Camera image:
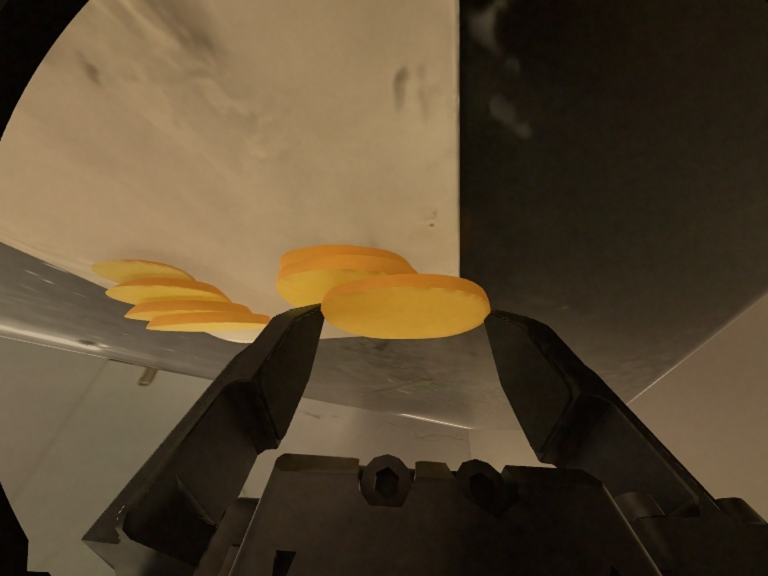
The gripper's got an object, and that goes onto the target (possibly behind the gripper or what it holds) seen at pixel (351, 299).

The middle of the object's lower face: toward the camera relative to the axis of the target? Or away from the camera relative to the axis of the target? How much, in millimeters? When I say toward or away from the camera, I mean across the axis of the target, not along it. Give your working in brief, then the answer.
Leading end at (403, 307), target at (351, 299)
Gap along the axis ≈ 5.4 mm
Pushed straight on, it lands at (403, 297)
Its miss has a component of 5.9 px toward the camera
Scale that way ≈ 1.06 px/mm
Offset = 5.9 / 1.06 = 5.6 mm
=> toward, 5.6 mm
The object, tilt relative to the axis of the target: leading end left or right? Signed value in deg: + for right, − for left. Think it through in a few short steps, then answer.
Leading end at (403, 307)
10 mm back along its center line: (404, 327)
If it were straight, that would be at (403, 327)
The difference has a component of 0.4 px right
At about 2.3 px/mm, that's 0.4 / 2.3 = 0.2 mm
Its tail end leans asin(0.2 / 10) = 1° that way, so its leading end points left
=> -1
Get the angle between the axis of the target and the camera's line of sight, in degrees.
61 deg
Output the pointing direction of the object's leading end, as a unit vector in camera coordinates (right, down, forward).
[0.03, -0.84, 0.54]
